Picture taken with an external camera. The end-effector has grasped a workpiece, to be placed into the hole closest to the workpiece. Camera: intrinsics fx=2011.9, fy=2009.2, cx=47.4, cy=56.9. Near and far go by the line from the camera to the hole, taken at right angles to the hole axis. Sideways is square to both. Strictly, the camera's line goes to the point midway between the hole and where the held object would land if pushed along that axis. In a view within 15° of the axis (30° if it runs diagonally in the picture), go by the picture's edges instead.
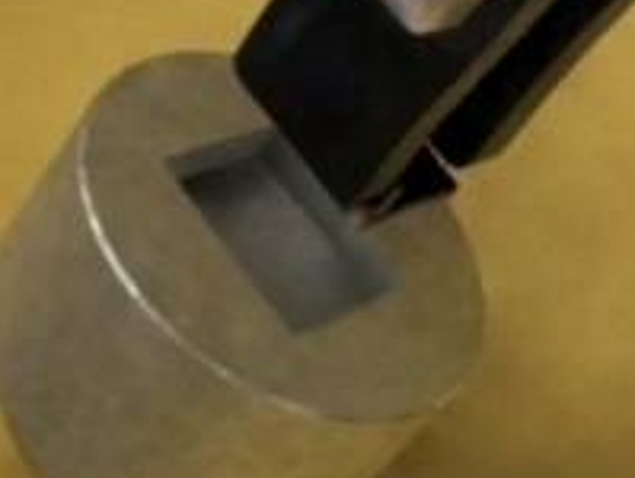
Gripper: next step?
It's lined up and straight, so guide it straight in.
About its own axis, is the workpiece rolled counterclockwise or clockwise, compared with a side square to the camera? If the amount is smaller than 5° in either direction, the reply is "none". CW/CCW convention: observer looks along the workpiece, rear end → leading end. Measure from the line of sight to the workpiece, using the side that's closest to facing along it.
Clockwise
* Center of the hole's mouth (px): x=289, y=222
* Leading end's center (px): x=352, y=146
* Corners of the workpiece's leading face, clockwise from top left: x=246, y=92, x=348, y=65, x=457, y=199, x=356, y=234
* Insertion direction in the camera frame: [-0.41, 0.65, 0.64]
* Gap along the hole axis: 14.1 mm
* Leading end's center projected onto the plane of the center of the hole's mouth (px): x=292, y=220
